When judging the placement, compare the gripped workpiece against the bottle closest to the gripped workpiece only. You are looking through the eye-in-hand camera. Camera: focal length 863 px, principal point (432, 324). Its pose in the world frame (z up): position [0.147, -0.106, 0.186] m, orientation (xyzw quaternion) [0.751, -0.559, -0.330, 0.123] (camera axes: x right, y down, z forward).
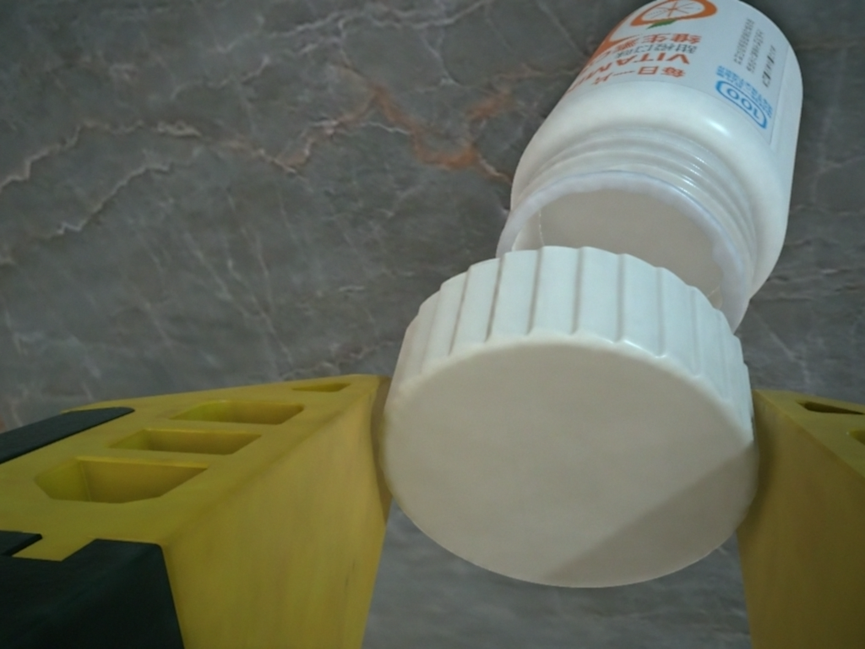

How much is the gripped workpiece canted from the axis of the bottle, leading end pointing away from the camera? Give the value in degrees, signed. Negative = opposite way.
-1
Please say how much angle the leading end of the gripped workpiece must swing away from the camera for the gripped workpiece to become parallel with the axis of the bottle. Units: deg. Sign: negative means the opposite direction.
1
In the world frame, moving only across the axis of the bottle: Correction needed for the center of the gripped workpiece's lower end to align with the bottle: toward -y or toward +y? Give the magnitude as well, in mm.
1 mm -y
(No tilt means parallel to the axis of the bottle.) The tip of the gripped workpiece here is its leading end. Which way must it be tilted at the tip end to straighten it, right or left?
right
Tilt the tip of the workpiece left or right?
Right
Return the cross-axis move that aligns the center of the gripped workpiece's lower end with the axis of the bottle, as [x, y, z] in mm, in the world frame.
[-0.2, -0.8, 0.0]
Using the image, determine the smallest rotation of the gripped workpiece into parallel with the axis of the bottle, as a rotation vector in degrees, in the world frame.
[-11, 1, 0]
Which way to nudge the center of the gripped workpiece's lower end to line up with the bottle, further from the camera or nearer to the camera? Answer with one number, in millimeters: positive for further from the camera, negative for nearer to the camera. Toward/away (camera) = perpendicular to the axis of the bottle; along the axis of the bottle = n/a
0
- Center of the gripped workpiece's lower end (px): (567, 387)
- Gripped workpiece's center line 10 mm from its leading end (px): (562, 447)
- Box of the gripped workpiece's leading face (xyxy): [400, 245, 747, 498]
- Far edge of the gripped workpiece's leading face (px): (526, 492)
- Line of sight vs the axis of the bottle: 34°
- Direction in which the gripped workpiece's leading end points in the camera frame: [0.17, -0.63, 0.76]
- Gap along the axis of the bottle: 24 mm
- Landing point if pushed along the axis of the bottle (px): (606, 287)
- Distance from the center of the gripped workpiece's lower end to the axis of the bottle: 1 mm
